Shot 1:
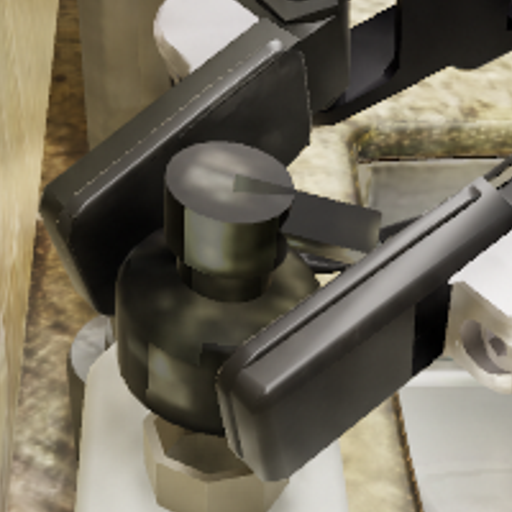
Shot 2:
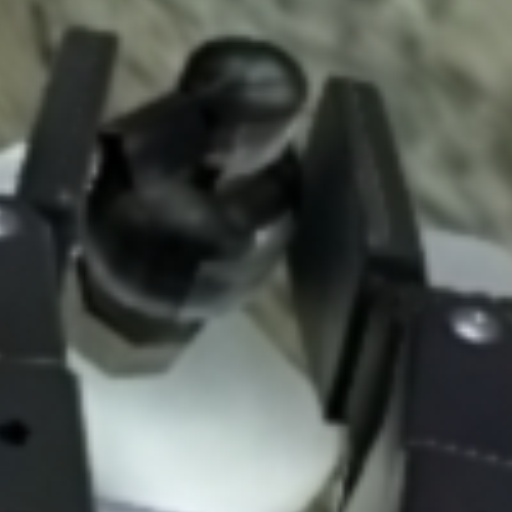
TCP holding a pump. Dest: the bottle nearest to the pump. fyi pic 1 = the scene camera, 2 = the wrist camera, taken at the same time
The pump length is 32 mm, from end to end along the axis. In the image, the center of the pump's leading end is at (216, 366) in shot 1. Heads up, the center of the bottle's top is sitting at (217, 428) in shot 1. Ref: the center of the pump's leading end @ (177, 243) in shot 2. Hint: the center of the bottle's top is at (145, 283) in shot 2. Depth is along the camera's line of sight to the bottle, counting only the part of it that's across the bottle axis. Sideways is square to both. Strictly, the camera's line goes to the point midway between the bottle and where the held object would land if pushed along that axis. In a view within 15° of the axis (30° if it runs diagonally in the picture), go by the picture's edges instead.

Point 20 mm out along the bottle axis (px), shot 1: (217, 311)
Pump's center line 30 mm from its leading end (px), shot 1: (229, 184)
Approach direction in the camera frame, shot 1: [-0.03, 0.72, 0.70]
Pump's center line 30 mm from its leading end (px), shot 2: (245, 79)
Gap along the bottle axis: 10.6 mm
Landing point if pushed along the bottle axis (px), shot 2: (148, 285)
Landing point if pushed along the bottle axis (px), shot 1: (216, 425)
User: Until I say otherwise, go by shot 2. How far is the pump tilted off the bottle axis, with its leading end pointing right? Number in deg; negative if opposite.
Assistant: 7
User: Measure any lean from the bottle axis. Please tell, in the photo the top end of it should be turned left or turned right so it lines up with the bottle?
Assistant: right
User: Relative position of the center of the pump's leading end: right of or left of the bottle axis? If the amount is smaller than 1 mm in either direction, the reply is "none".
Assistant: none
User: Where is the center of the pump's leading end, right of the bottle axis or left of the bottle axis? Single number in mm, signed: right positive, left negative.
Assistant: 0.5
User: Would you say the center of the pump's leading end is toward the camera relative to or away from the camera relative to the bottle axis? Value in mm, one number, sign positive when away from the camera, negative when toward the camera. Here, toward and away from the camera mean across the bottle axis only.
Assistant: -0.1
